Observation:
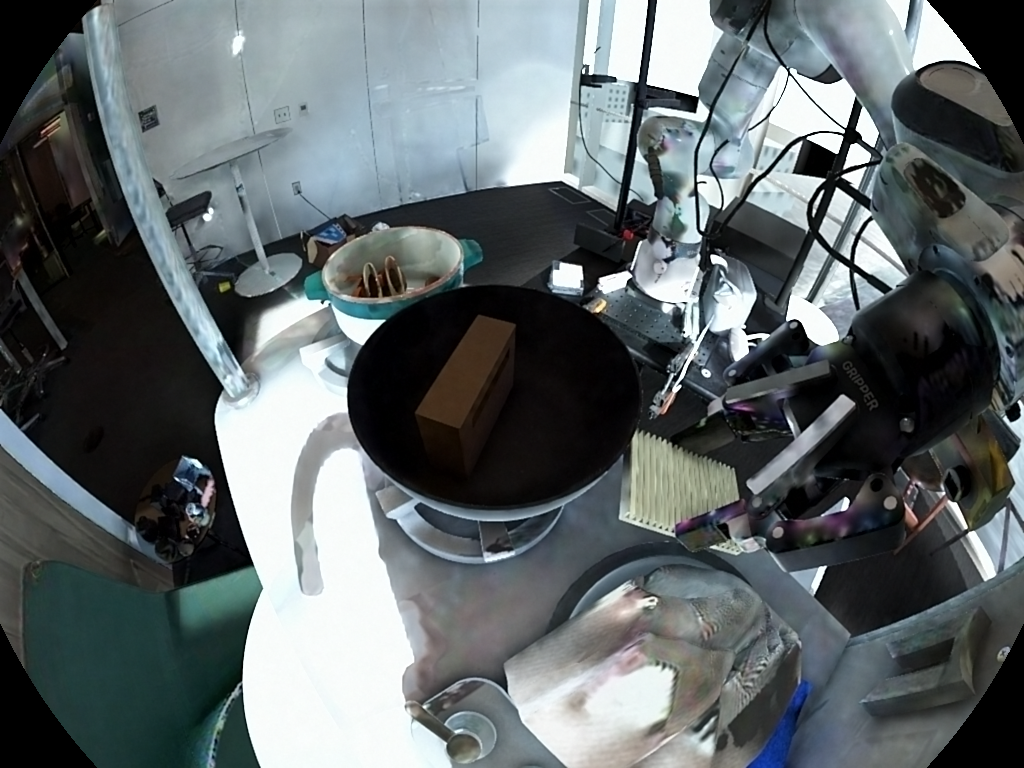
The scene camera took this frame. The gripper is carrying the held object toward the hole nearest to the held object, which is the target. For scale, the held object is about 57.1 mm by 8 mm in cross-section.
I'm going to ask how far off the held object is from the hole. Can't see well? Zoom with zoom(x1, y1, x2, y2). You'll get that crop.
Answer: zoom(360, 160, 820, 620)
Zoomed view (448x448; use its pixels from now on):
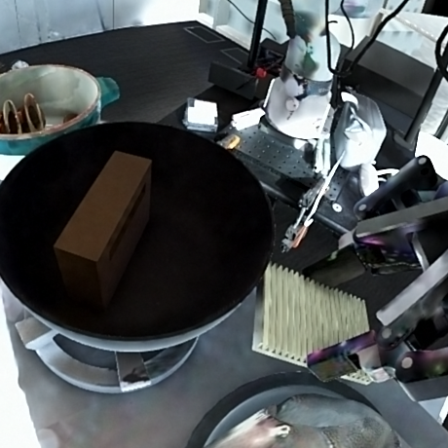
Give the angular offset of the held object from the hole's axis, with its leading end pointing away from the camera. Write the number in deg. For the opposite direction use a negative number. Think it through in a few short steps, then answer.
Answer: If it were straight, the held object would be seen about 98° from end-on
It's seen about 112° from end-on
Its back end leans 112 - 98 = 14° away from the camera, so its leading end points toward the camera
Answer: -14
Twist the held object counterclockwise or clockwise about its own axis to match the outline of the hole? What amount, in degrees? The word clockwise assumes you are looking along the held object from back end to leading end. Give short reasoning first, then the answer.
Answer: Across its leading end, its midline runs from (256, 346) to (260, 262)
Matched to the hole, that would run from (251, 350) to (264, 257)
So it's rolled about 10° clockwise
Answer: Counterclockwise, 10 deg
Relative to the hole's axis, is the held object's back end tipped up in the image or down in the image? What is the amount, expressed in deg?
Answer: Down, 5 deg
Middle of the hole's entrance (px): (128, 219)
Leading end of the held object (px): (259, 300)
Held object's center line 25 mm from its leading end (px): (297, 315)
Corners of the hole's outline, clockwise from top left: (145, 182), (145, 193), (110, 262), (109, 252)
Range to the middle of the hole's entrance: 23.3 cm
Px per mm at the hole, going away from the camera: 0.4
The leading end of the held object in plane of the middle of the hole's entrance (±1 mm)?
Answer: No
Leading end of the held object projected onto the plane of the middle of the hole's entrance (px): (107, 253)
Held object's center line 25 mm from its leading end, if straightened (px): (302, 313)
